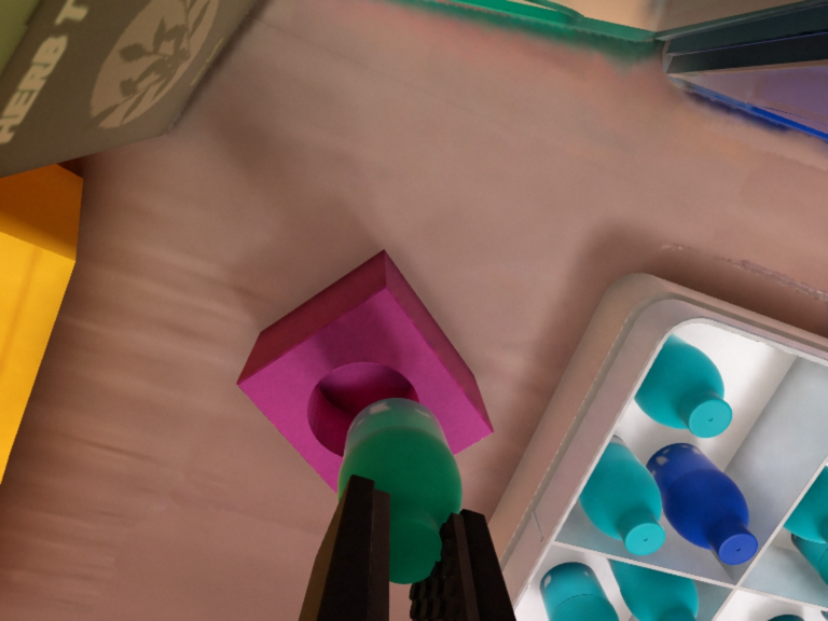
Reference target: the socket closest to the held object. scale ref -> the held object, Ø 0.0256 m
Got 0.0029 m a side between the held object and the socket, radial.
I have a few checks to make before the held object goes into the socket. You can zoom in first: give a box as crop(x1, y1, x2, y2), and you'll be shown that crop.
crop(210, 171, 660, 621)
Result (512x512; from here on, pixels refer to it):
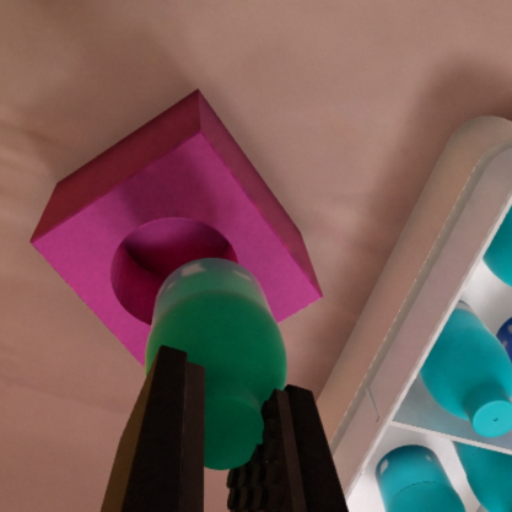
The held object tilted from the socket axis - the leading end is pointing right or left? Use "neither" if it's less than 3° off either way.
neither
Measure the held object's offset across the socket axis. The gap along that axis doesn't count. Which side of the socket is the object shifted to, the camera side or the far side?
The camera side, 4.9 mm.
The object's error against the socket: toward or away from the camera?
Toward
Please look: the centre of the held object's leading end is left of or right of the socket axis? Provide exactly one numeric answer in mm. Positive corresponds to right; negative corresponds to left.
7.9
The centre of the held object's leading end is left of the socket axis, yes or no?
no
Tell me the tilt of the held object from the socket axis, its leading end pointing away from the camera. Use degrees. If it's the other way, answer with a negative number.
6
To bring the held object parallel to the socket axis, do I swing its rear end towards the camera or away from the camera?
away
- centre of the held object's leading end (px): (210, 308)
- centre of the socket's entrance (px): (175, 275)
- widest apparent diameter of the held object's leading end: 112 px
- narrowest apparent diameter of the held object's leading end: 101 px
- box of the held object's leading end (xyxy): [154, 256, 265, 357]
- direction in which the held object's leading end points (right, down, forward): [-0.08, -0.25, 0.97]
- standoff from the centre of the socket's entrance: 21.8 mm
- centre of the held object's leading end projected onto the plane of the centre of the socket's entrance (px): (207, 256)
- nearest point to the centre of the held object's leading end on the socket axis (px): (173, 328)
